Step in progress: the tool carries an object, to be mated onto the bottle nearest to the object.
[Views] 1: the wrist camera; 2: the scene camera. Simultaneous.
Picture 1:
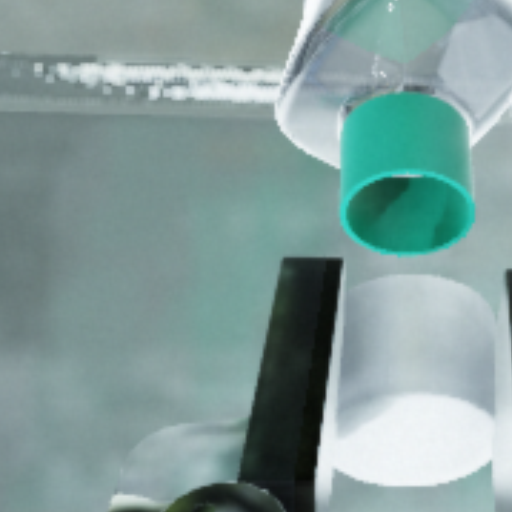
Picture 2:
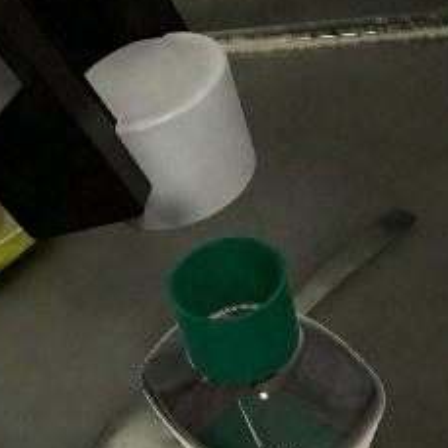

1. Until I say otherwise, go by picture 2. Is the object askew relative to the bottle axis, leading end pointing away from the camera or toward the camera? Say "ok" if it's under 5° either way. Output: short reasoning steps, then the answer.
Leading end at (179, 178)
10 mm back along its center line: (160, 124)
If it were straight, that would be at (164, 124)
The difference has a component of 0.5 px away from the camera
At about 3.82 px/mm, that's 0.5 / 3.82 = 0.1 mm
Its tail end leans asin(0.1 / 10) = 1° that way, so its leading end points toward the camera
Answer: ok
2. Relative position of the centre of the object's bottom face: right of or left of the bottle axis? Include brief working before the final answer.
Leading end at (179, 178), bottle at (225, 278)
Gap along the axis ≈ 22.0 mm
Pushed straight on, it lands at (208, 279)
Its miss has a component of 16.8 px left
Scale that way ≈ 6.02 px/mm
Offset = 16.8 / 6.02 = 2.8 mm
Answer: left
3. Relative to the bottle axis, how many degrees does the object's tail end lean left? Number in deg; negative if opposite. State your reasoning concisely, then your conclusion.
Leading end at (179, 178)
10 mm back along its center line: (160, 124)
If it were straight, that would be at (164, 124)
The difference has a component of 3.6 px left
At about 7.01 px/mm, that's 3.6 / 7.01 = 0.5 mm
Its tail end leans asin(0.5 / 10) = 3° that way, so its leading end points right
Answer: +3
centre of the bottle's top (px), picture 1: (408, 215)
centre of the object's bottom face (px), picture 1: (409, 328)
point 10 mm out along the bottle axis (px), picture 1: (410, 269)
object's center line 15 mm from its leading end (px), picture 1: (411, 423)
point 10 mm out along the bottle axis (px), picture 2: (214, 234)
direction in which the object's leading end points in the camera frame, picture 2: [0.36, 0.67, 0.65]
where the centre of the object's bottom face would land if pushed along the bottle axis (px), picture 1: (405, 202)
